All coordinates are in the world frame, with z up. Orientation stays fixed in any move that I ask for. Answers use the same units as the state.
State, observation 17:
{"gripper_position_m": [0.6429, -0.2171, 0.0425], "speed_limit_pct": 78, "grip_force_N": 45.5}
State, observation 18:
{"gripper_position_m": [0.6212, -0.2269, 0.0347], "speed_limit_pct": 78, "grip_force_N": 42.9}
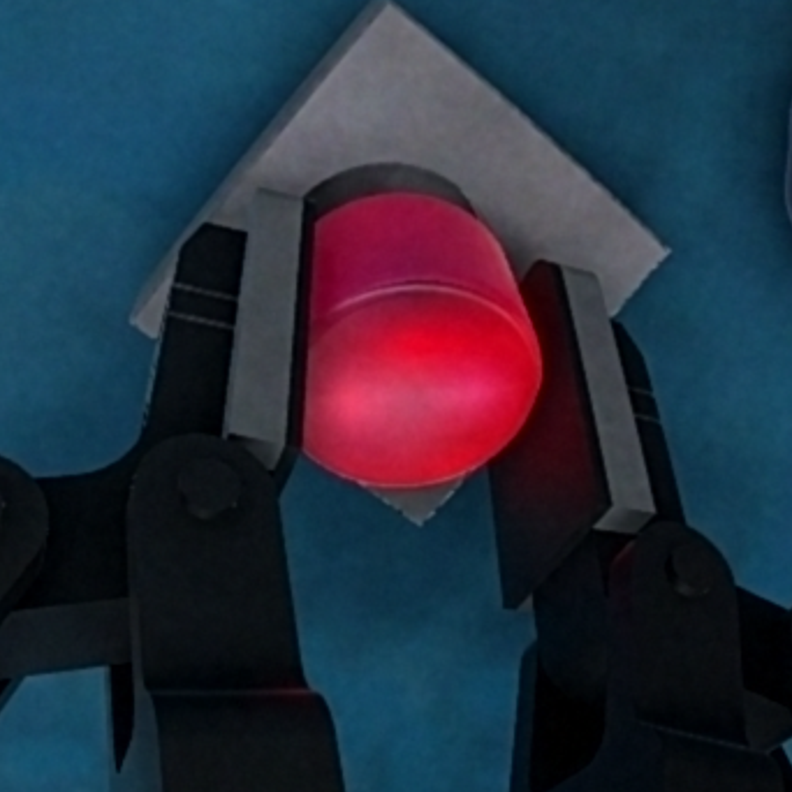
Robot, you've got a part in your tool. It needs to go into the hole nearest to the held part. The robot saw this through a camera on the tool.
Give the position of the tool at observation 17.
[0.6429, -0.2171, 0.0425]
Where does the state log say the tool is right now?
[0.6212, -0.2269, 0.0347]
